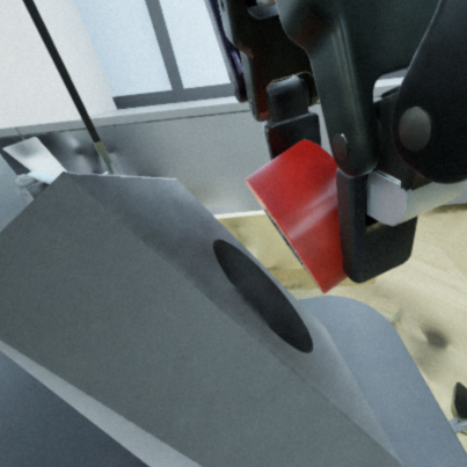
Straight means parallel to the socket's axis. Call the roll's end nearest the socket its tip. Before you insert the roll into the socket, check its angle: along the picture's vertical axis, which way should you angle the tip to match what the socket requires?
Down
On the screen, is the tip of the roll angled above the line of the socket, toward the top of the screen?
Yes
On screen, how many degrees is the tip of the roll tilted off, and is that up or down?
7°, up
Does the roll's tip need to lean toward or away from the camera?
It needs to lean away from the camera.
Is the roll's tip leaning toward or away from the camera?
It's leaning toward the camera.
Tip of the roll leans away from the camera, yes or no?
No
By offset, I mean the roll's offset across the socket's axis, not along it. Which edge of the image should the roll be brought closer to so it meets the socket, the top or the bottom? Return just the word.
bottom
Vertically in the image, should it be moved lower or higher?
Lower
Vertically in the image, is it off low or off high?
High
